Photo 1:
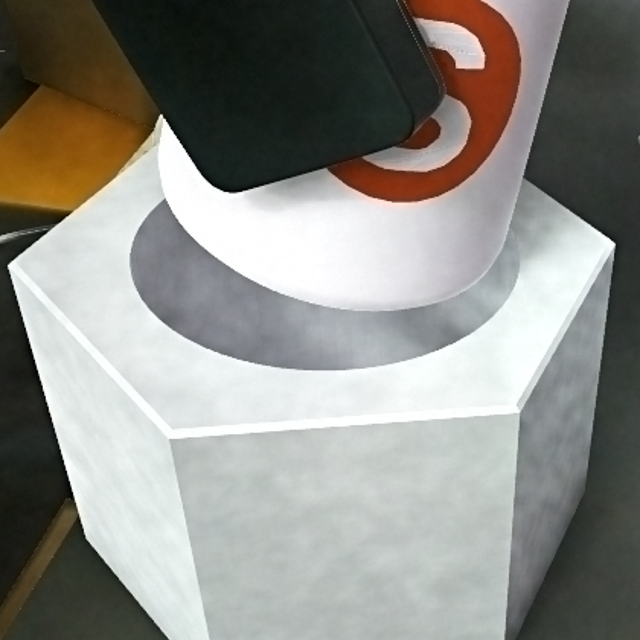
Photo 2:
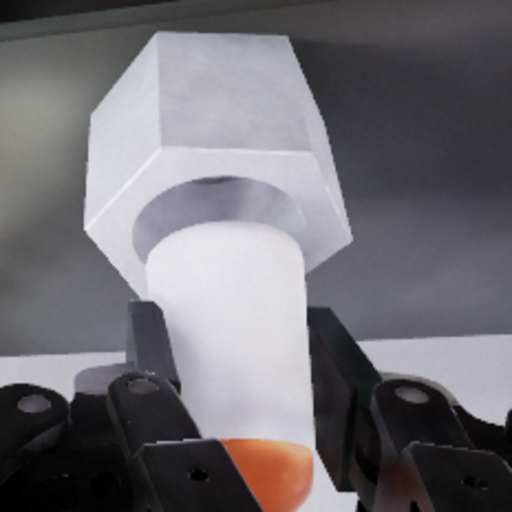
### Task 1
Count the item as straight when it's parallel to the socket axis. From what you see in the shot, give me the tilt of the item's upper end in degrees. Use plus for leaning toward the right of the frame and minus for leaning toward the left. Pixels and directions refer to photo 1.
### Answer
13°

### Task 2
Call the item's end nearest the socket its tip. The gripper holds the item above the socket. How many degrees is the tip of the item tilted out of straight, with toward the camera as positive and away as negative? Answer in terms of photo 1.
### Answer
-4°

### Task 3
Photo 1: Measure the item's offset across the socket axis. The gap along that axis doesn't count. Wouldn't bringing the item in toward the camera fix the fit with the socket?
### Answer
Yes

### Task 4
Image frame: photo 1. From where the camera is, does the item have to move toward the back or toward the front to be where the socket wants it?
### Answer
front

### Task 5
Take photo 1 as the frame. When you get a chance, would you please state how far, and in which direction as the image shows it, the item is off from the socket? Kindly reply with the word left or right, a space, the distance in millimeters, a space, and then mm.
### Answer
right 0.6 mm

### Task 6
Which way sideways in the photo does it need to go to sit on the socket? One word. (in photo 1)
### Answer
left
